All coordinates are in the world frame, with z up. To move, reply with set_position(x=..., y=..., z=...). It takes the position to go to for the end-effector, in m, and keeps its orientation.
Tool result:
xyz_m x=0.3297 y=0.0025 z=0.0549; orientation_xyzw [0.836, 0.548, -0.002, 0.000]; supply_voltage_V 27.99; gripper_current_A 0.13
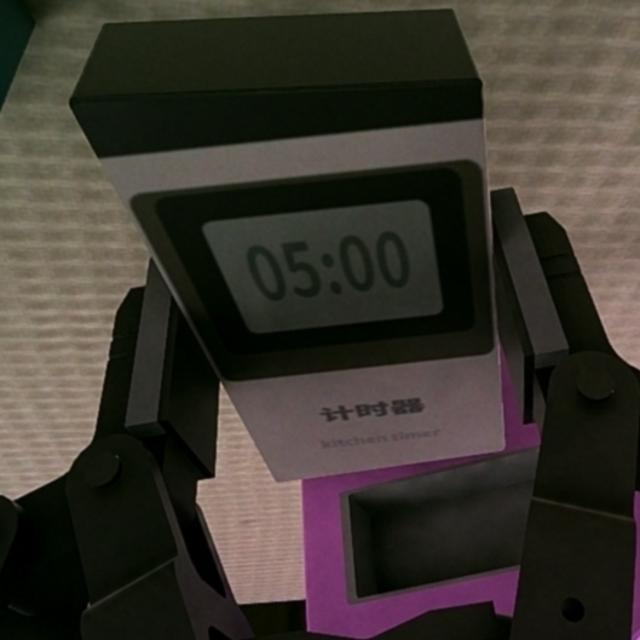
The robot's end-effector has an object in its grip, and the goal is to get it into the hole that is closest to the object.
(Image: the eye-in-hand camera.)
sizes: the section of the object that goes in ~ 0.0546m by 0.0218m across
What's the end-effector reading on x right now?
0.3297
